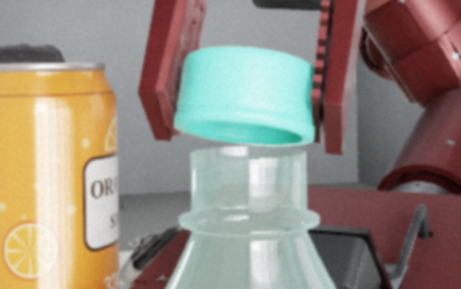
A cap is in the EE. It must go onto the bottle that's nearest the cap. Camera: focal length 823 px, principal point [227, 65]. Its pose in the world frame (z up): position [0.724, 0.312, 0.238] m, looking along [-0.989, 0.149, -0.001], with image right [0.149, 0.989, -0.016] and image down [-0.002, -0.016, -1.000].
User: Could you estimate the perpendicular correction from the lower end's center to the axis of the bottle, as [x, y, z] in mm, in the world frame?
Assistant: [-2.0, 1.4, 0.0]
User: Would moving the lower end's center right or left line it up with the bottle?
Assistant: Right
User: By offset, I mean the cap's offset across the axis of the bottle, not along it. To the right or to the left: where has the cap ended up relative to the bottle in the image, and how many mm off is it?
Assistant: To the left, 1.0 mm
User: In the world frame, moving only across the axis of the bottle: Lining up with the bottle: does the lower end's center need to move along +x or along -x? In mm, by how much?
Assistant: -x, 2.0 mm
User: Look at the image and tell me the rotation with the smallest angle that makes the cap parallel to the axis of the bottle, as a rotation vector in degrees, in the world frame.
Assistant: [9, 13, 0]
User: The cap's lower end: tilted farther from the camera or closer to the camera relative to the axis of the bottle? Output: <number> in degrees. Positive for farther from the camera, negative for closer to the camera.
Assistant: -14
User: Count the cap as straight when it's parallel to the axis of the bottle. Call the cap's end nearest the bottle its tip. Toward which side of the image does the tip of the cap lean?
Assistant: Left
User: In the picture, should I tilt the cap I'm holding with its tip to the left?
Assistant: No
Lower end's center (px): [243, 133]
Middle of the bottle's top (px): [249, 214]
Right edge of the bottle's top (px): [320, 214]
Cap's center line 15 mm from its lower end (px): [249, 72]
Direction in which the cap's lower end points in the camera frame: [-0.10, 0.96, -0.24]
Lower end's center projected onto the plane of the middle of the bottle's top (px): [244, 216]
